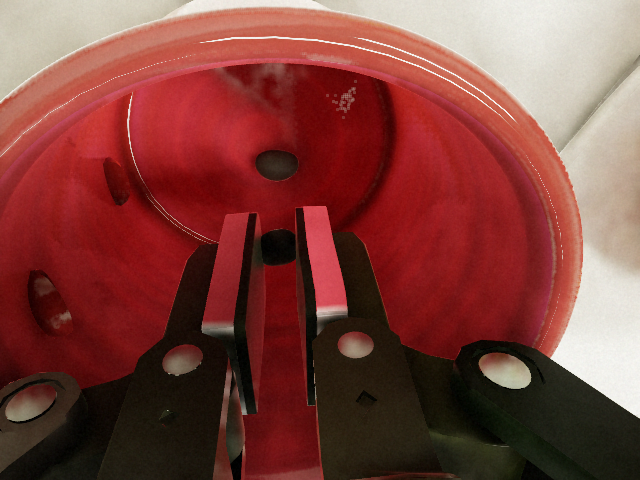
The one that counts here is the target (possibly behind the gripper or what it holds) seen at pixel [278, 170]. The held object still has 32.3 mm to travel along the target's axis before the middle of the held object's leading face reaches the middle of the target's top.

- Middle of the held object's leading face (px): (277, 241)
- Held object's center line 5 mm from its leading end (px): (279, 257)
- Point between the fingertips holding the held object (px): (278, 240)
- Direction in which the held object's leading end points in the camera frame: [-0.14, -0.67, 0.73]
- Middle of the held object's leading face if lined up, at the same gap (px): (288, 232)
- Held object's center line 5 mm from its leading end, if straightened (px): (279, 254)
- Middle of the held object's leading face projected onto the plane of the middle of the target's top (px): (270, 178)

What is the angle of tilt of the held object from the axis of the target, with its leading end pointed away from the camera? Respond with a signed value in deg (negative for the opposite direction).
-9

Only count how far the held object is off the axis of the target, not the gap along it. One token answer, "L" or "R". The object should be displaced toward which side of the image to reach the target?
R

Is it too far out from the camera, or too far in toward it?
Too far out from the camera, 2.1 mm.

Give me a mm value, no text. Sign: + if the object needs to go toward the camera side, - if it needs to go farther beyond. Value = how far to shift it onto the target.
2.1
